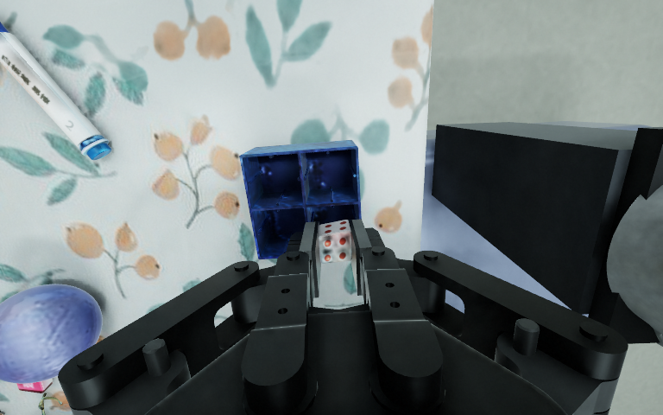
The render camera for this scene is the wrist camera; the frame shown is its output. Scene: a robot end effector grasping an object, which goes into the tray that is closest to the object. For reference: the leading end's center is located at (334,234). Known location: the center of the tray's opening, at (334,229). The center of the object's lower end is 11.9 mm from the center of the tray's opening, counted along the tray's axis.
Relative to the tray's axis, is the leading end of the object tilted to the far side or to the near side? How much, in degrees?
1 degree to the near side
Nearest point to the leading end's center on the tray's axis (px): (334,238)
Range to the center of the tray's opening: 17.4 cm
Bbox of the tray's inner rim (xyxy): [306, 203, 360, 254]
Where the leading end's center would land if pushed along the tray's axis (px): (334,226)
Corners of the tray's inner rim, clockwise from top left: (306,207), (358,203), (360,251), (311,254)
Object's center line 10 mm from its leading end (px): (335,242)
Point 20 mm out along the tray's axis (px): (334,244)
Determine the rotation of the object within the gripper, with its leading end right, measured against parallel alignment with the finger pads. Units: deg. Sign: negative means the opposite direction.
0
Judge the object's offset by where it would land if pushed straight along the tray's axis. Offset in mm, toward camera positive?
2.2 mm
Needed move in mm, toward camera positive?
-2.2 mm
